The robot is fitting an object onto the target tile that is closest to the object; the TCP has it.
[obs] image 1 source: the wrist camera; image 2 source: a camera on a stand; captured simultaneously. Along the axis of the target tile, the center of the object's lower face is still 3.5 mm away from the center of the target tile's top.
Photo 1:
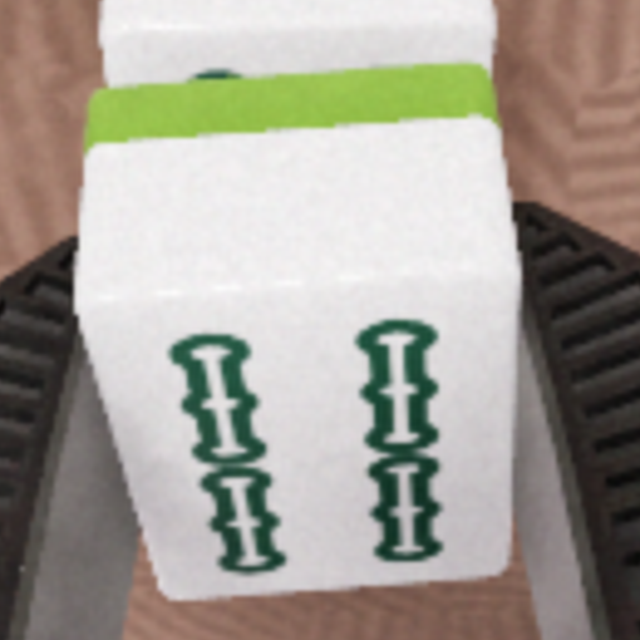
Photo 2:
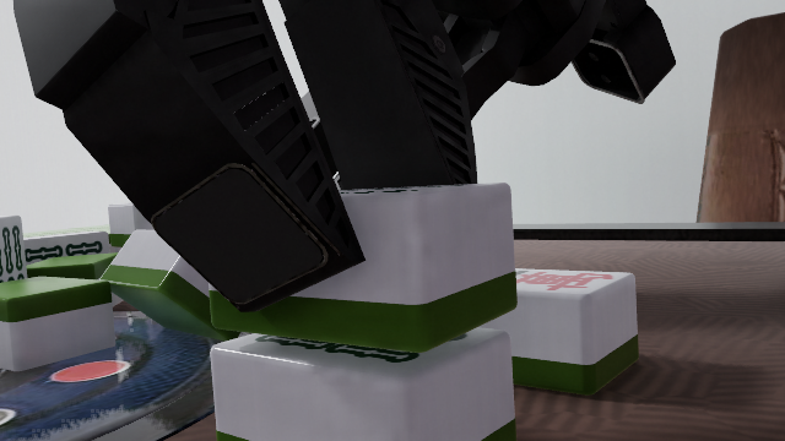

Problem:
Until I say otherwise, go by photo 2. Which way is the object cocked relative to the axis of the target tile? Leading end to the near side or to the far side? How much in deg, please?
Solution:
0 deg
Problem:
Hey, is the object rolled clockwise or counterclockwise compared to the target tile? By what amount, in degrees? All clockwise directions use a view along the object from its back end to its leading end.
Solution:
Counterclockwise, 4 deg
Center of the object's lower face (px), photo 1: [309, 250]
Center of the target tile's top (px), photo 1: [303, 212]
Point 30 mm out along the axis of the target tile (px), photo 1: [314, 462]
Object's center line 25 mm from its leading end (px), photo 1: [318, 460]
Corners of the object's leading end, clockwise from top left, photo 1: [84, 80], [491, 51], [486, 383], [166, 407]
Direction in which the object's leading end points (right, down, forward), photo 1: [-0.07, -0.77, 0.63]
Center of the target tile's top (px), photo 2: [357, 337]
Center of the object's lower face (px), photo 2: [364, 319]
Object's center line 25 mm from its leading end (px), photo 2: [356, 191]
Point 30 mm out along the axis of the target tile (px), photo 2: [346, 183]
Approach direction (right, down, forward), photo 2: [0.06, 1.00, 0.07]
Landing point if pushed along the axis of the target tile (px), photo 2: [366, 337]
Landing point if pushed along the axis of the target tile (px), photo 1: [308, 224]
